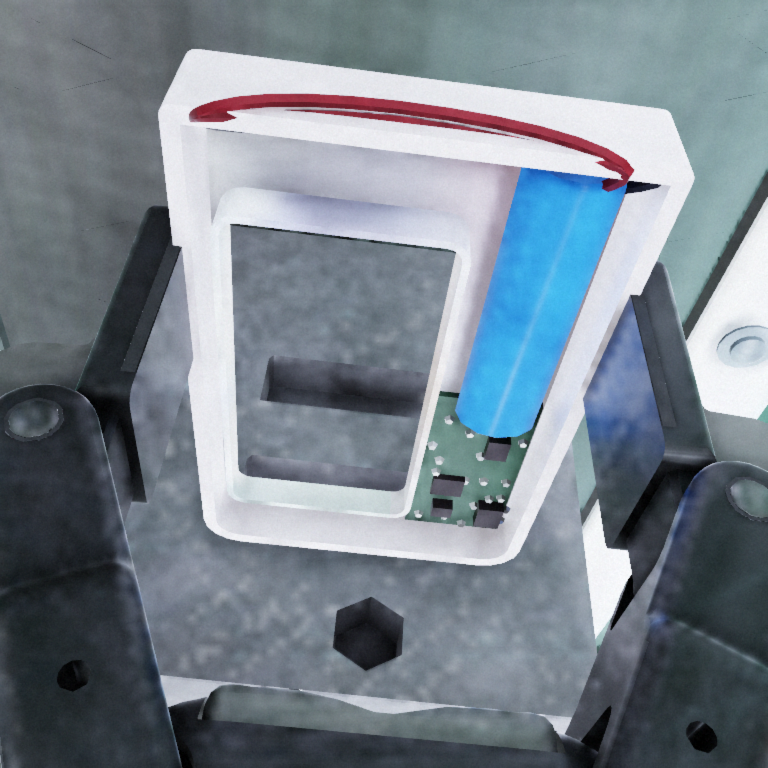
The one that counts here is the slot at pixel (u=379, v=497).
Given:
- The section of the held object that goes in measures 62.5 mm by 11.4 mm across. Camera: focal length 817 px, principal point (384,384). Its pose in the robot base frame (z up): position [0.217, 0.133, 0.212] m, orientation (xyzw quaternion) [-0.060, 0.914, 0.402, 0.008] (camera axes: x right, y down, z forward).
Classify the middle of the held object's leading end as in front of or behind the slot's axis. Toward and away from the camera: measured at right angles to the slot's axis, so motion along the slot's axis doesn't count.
in front

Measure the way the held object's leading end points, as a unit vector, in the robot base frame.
[0.01, 1.00, 0.01]

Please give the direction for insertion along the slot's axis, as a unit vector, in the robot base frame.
[0.00, 1.00, 0.00]

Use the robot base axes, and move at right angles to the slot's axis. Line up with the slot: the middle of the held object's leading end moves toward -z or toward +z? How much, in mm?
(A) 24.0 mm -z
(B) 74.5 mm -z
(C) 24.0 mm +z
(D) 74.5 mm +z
A

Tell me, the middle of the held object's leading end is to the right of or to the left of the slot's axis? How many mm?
2.7 mm left

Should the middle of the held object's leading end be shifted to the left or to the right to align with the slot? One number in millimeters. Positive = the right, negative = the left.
2.7

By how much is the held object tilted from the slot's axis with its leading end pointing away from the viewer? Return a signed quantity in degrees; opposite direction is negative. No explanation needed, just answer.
-0.8

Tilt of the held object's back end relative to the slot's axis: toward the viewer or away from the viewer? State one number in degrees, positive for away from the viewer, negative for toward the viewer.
0.8

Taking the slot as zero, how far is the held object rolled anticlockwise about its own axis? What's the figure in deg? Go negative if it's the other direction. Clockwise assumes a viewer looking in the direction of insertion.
0.6

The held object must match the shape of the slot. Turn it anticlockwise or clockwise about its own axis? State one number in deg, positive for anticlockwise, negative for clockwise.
-0.6

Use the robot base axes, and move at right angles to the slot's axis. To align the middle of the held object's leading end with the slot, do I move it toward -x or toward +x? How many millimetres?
4.3 mm -x

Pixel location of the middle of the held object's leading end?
(361,530)

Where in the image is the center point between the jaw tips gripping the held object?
(401,261)

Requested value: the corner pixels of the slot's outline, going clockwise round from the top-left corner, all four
(247,454), (514,484), (517,542), (235,511)

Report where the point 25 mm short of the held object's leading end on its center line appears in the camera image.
(373,456)

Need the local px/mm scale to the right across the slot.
4.0

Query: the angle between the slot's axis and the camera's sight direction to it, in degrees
34.8

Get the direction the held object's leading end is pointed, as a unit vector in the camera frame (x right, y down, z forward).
[-0.11, 0.68, 0.73]

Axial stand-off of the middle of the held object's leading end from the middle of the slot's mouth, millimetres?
21.8 mm

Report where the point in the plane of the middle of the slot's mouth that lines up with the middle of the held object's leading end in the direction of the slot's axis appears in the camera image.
(353,582)
